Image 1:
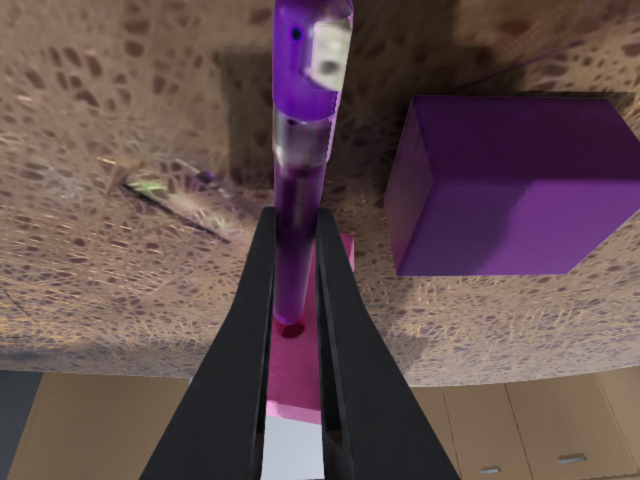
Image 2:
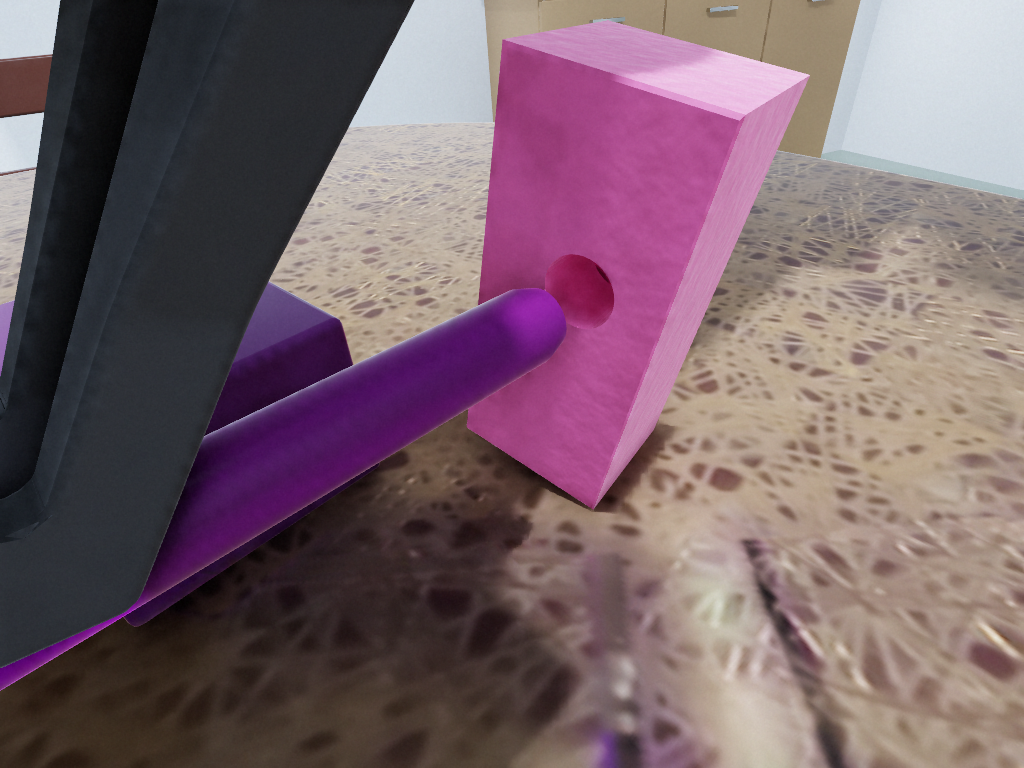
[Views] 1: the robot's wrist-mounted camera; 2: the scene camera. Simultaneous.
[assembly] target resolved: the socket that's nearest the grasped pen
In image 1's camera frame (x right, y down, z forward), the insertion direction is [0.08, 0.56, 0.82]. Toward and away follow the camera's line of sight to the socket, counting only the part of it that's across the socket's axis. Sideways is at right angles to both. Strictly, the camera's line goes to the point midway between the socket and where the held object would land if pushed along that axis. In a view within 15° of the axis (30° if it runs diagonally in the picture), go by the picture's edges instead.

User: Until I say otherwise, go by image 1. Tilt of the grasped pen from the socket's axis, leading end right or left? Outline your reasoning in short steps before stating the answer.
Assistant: Leading end at (287, 313)
50 mm back along its center line: (292, 254)
If it were straight, that would be at (267, 253)
The difference has a component of 23.9 px right
At about 2.92 px/mm, that's 23.9 / 2.92 = 8.2 mm
Its rear end leans asin(8.2 / 50) = 9° that way, so its leading end points left
Answer: Left

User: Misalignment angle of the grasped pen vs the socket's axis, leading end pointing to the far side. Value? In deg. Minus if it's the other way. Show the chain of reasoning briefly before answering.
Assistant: Leading end at (287, 313)
50 mm back along its center line: (292, 254)
If it were straight, that would be at (267, 253)
The difference has a component of 7.9 px to the near side
At about 2.42 px/mm, that's 7.9 / 2.42 = 3.3 mm
Its rear end leans asin(3.3 / 50) = 4° that way, so its leading end points to the far side
Answer: 4
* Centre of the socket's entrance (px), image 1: (290, 323)
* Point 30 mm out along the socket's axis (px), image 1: (280, 294)
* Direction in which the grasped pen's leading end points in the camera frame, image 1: [-0.10, 0.56, 0.82]
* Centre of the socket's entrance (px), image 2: (578, 293)
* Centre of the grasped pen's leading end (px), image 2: (542, 318)
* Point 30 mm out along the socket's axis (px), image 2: (476, 373)
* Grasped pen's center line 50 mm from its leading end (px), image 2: (259, 470)
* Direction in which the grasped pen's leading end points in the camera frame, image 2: [0.72, -0.43, 0.54]
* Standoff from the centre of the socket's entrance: 11.4 mm
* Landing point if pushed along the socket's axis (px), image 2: (576, 291)
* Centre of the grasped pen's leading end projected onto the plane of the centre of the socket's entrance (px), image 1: (291, 323)
